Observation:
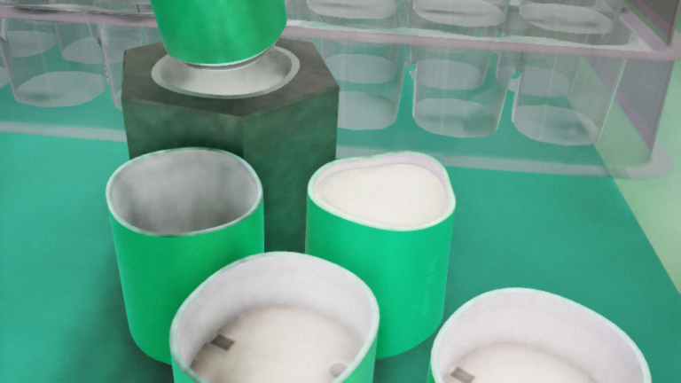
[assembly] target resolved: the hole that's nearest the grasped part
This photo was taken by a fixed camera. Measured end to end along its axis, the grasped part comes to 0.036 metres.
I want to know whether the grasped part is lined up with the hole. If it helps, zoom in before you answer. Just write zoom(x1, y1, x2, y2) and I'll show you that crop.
zoom(100, 0, 360, 260)
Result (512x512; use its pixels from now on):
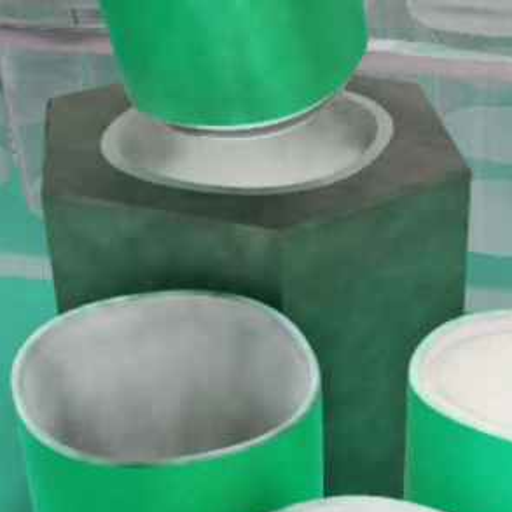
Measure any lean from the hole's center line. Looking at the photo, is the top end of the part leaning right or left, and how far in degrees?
Left, 8.9°
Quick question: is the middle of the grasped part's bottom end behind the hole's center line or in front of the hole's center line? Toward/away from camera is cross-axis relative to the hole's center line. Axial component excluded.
Behind
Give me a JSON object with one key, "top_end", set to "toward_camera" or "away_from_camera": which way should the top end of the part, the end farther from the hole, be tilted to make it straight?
{"top_end": "away_from_camera"}
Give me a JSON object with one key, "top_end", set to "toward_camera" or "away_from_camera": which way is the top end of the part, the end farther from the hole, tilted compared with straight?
{"top_end": "toward_camera"}
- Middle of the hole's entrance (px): (251, 130)
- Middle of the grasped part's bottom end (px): (255, 90)
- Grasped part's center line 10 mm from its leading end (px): (239, 15)
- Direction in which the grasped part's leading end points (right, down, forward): [0.08, 0.73, 0.68]
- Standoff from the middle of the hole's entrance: 3 mm
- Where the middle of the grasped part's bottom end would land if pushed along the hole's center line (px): (256, 116)
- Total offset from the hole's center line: 5 mm
